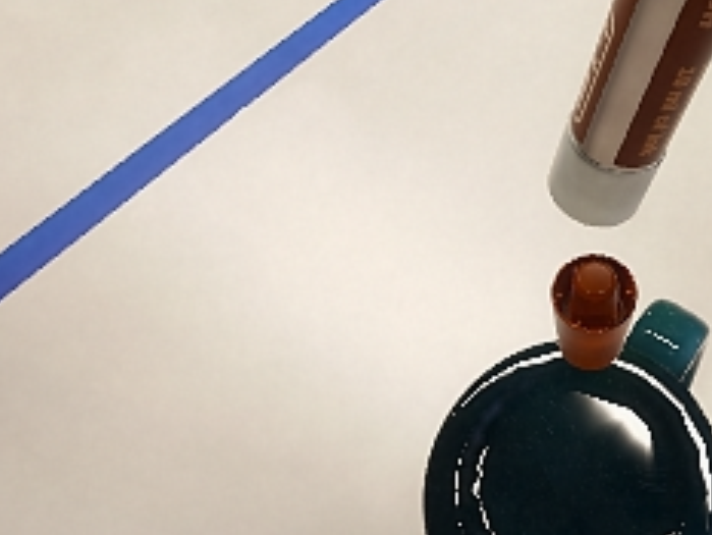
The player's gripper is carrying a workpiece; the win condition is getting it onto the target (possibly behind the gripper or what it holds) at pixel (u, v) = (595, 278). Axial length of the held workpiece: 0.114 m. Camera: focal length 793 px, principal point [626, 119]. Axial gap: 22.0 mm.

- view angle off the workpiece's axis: 40.1°
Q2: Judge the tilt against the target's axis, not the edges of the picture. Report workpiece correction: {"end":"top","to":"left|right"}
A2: {"end":"top","to":"left"}
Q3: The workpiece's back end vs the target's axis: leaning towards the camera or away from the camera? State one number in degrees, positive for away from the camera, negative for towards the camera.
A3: 3.5
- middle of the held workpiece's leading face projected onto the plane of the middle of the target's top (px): [590, 249]
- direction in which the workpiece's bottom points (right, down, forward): [-0.29, 0.65, 0.70]
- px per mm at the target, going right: 5.0
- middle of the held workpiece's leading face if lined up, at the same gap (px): [600, 218]
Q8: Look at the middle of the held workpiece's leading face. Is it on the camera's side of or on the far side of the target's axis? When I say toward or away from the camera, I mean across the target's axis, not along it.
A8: far side
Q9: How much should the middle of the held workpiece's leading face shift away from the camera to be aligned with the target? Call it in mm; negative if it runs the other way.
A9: -7
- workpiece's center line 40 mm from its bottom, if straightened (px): [605, 31]
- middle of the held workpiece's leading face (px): [594, 188]
